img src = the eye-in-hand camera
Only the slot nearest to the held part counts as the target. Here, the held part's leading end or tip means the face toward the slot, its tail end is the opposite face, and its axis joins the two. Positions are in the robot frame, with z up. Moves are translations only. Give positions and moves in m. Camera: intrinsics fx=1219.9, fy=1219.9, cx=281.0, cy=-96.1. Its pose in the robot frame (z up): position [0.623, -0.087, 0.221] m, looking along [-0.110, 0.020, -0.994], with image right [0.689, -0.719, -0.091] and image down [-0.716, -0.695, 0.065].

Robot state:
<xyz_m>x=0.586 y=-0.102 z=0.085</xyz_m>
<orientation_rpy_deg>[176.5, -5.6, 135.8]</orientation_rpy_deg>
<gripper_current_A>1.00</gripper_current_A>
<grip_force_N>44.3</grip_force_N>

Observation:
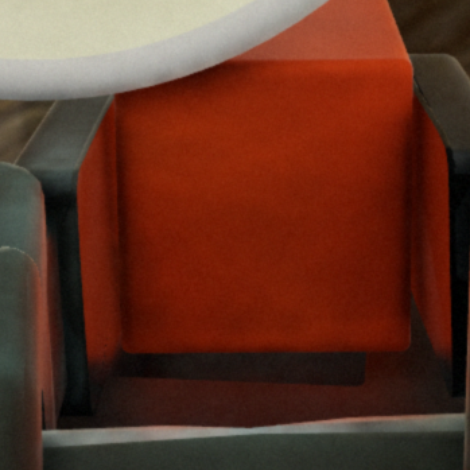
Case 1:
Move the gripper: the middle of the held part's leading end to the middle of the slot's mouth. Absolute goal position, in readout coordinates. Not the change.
x=0.580 y=-0.104 z=0.083
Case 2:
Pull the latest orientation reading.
[176.5, -5.6, 135.8]
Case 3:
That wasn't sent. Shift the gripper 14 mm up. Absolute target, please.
x=0.586 y=-0.102 z=0.099
